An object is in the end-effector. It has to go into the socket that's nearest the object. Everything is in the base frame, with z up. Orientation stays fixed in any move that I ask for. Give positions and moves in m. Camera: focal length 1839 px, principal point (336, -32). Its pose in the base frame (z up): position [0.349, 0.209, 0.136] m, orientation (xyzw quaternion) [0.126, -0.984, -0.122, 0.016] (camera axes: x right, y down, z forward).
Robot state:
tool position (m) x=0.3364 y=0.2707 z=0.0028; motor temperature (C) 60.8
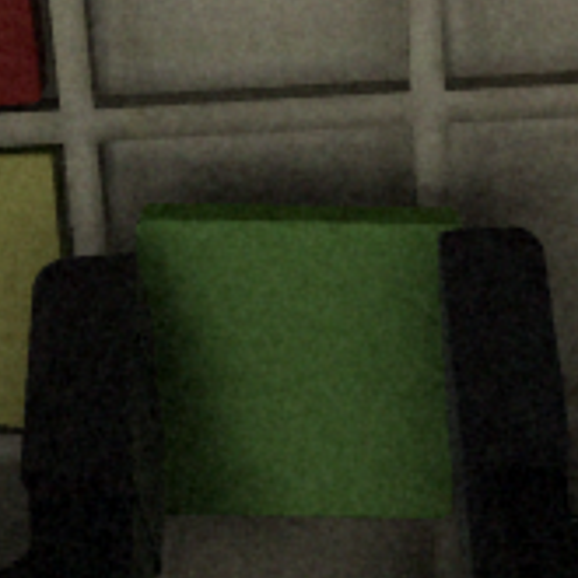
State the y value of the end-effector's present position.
0.2707
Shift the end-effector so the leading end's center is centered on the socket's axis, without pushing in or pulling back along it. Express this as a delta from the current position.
x=0.0036 y=-0.0023 z=0.0000
